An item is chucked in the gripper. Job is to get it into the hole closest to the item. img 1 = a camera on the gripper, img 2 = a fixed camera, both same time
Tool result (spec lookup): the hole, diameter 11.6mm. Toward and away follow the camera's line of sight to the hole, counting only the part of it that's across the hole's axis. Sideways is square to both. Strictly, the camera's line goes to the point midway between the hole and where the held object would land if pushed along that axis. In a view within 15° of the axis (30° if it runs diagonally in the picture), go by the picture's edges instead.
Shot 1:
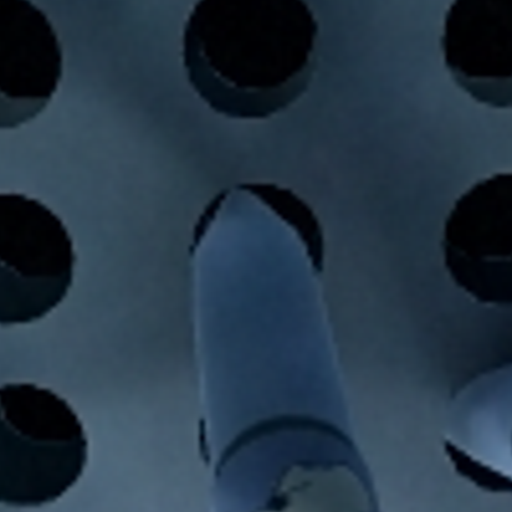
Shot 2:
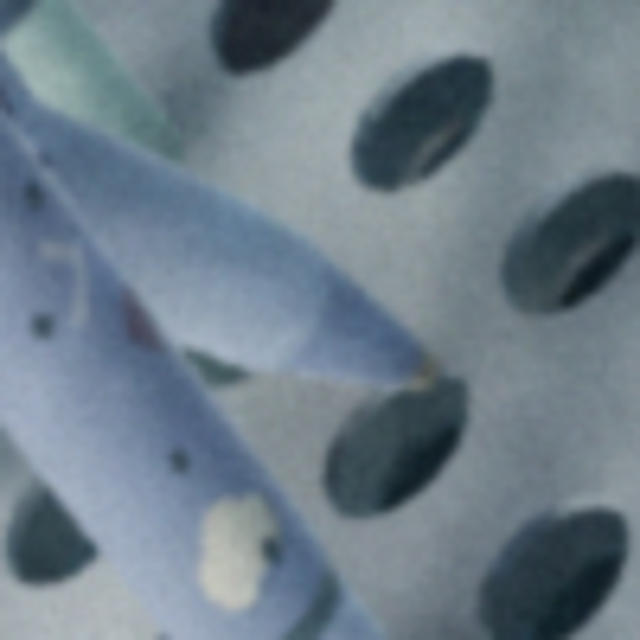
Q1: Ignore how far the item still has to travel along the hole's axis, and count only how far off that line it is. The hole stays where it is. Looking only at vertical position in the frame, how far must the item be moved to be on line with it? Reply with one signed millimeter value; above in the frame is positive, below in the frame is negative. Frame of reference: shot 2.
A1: -4.6 mm

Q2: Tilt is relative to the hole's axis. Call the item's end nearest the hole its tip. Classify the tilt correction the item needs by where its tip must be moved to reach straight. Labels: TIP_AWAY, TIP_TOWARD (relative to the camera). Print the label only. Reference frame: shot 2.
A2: TIP_TOWARD

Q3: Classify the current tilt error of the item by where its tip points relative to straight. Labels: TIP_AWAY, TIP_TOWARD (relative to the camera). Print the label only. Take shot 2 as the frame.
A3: TIP_AWAY

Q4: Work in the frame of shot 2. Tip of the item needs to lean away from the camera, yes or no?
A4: No

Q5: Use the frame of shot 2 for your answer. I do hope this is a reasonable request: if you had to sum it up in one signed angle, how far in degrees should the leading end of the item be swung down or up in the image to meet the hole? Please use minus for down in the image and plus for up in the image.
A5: -13.2°

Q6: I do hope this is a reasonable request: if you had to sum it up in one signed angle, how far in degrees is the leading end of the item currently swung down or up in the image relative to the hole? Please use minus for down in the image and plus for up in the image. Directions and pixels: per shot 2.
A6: +13.2°
